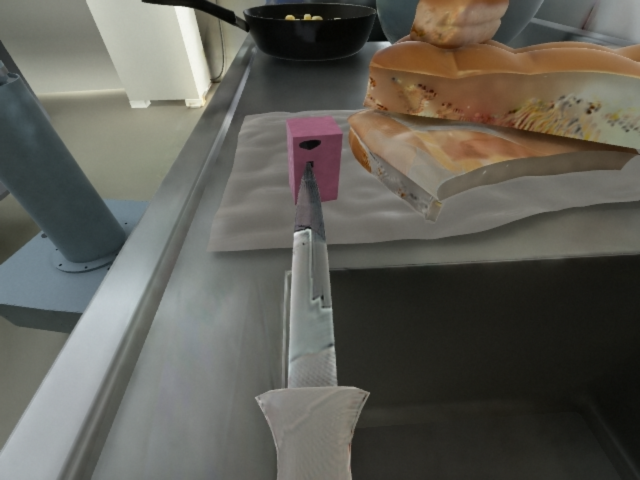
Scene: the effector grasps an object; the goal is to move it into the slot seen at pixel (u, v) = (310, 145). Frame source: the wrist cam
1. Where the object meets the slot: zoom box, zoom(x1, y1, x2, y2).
zoom(270, 130, 370, 230)
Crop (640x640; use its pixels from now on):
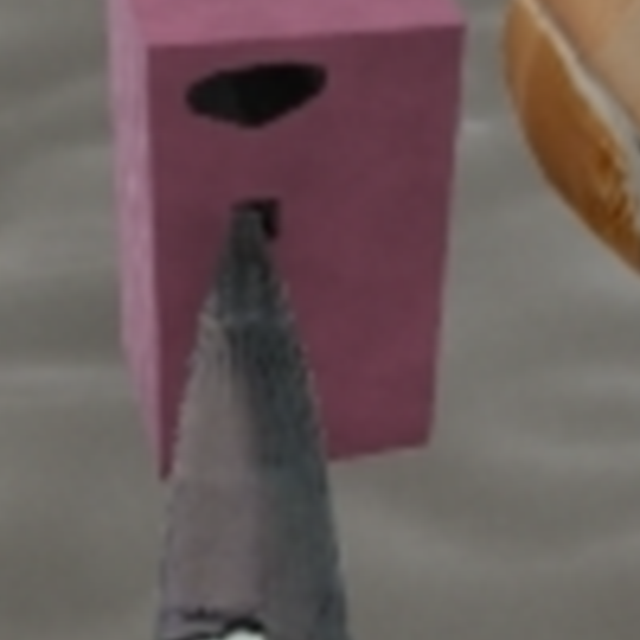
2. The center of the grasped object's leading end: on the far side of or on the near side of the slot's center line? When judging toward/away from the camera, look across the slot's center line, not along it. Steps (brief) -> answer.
Leading end at (245, 214), slot at (256, 96)
Gap along the axis ≈ 18.5 mm
Pushed straight in, it lands at (213, 133)
Its miss has a component of 16.2 px to the far side
Scale that way ≈ 8.2 px/mm
Offset = 16.2 / 8.2 = 2.0 mm
So: far side
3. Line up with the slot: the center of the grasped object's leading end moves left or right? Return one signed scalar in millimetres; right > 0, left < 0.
6.1
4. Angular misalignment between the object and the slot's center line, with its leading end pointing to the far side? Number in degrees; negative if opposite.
-3
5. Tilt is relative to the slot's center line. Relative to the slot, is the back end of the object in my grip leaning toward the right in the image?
No
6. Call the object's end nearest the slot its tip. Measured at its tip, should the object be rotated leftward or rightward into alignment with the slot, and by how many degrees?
Leftward, 12°
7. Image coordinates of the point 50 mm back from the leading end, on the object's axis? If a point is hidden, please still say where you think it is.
(251, 556)
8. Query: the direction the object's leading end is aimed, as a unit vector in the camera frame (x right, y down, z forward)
[-0.04, -0.78, 0.63]
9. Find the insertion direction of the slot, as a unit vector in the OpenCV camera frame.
[-0.22, -0.68, 0.70]
